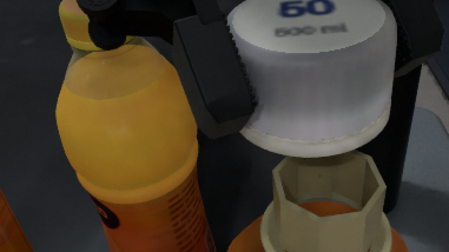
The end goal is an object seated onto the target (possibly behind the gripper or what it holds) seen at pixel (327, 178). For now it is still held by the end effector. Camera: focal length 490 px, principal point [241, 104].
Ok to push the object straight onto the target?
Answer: Not yet. Shift the object 4.6 mm right. Then slide it straight on.
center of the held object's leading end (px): [309, 105]
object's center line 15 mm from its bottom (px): [307, 42]
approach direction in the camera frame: [0.07, 0.79, 0.60]
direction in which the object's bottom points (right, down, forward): [0.10, 0.81, 0.58]
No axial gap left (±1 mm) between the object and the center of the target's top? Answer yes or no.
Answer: no
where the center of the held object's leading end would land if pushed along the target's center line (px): [307, 181]
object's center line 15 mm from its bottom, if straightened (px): [310, 43]
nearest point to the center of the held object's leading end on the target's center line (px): [331, 103]
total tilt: 2°
